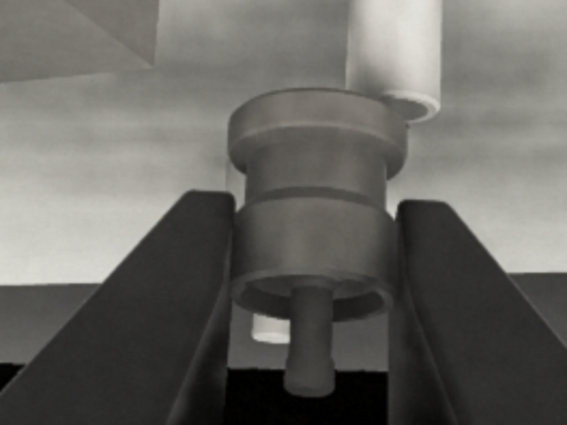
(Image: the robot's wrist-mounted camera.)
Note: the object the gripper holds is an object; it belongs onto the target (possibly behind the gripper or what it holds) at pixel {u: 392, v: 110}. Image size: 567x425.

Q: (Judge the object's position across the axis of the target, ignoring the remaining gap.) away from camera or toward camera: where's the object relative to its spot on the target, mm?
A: toward camera, 6.5 mm
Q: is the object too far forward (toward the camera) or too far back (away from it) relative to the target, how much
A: too far forward, 6.5 mm
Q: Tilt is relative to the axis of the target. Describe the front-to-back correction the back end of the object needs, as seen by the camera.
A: Leaning away from the camera
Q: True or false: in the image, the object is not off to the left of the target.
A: False
